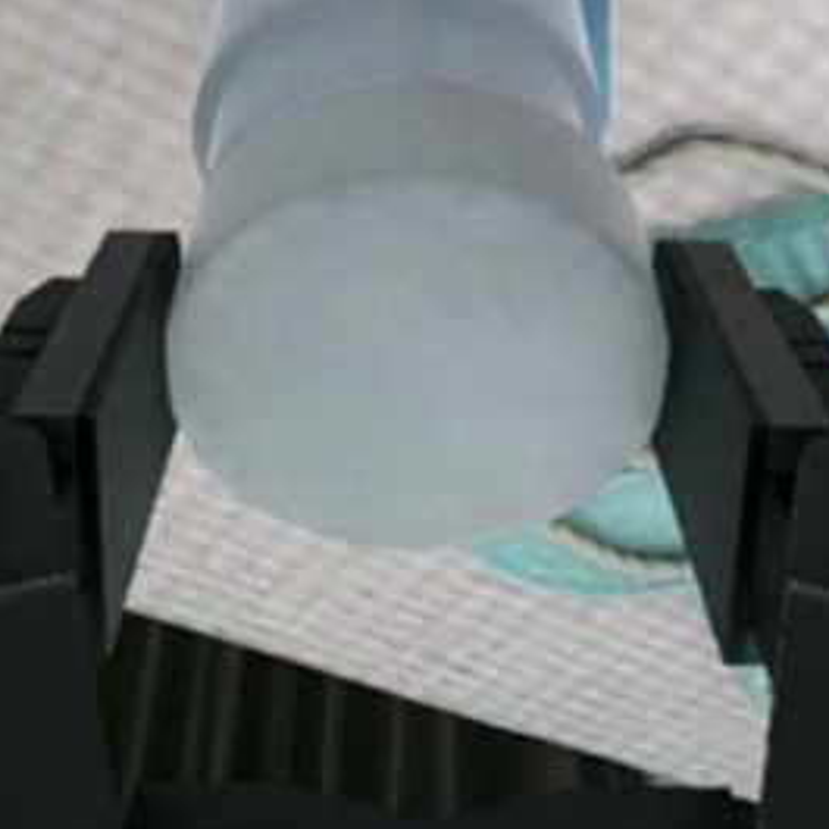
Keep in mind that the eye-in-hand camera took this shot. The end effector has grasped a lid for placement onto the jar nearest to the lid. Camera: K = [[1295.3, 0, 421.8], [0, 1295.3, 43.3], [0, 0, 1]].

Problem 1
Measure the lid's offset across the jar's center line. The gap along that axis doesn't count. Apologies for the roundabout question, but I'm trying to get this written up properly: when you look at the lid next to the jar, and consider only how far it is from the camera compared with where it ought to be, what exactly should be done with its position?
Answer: Move it closer to the camera
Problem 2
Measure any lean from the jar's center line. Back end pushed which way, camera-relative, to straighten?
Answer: Away from the camera.
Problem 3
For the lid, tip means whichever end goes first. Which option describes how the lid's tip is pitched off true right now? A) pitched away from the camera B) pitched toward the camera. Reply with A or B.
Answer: A
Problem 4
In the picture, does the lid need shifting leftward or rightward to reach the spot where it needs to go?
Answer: It needs shifting leftward.
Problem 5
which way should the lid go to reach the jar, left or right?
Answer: left
